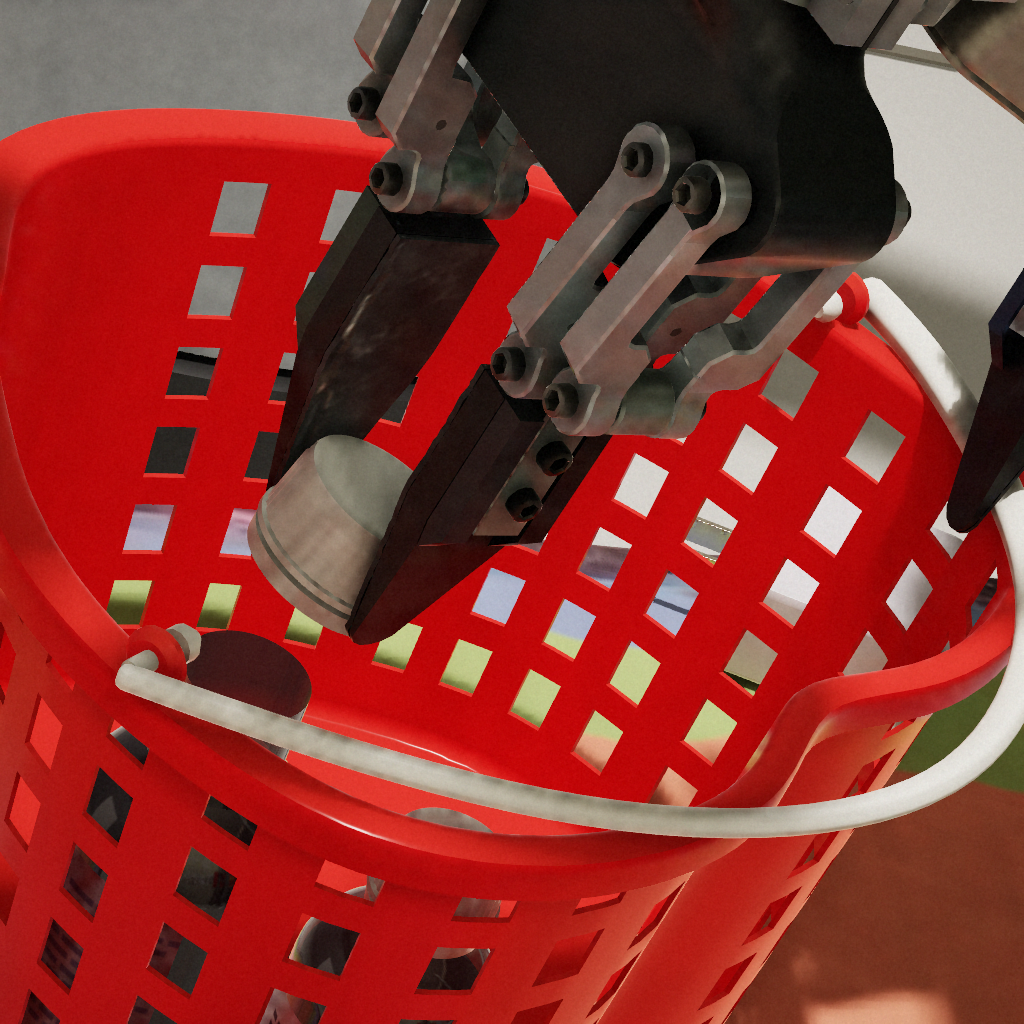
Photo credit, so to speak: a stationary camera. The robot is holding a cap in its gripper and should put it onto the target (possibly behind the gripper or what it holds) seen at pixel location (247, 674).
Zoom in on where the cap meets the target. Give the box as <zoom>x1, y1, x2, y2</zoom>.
<zoom>20, 360, 440, 780</zoom>
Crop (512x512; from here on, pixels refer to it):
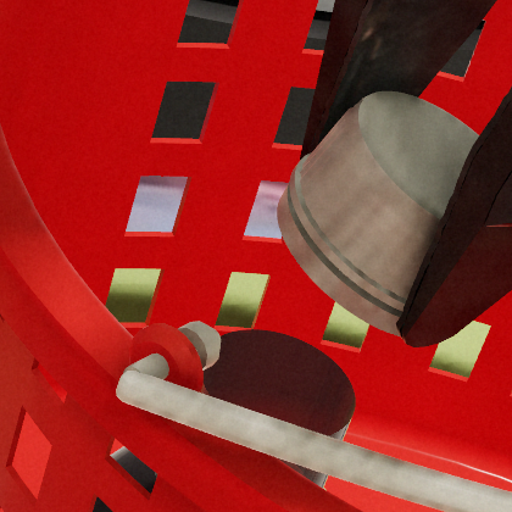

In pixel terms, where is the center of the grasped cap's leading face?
[364, 263]

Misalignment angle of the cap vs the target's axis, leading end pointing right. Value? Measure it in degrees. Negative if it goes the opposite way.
-15.9

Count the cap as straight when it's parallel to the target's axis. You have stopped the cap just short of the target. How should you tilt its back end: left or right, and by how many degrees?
Left, 15.9°

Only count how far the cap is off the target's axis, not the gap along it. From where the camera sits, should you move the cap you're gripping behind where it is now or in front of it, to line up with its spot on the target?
In front

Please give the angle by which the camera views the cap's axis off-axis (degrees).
62.4 degrees

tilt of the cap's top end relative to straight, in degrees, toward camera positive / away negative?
-7.3°

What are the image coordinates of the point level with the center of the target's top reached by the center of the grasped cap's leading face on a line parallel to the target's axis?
[323, 367]

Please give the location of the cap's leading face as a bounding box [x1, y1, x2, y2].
[274, 185, 453, 341]

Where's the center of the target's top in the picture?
[277, 383]

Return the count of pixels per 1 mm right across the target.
7.5

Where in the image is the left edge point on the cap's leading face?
[276, 201]

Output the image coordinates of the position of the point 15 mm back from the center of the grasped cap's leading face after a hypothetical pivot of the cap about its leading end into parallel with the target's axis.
[398, 177]

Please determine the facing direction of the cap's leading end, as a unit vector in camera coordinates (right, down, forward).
[-0.58, 0.69, 0.43]
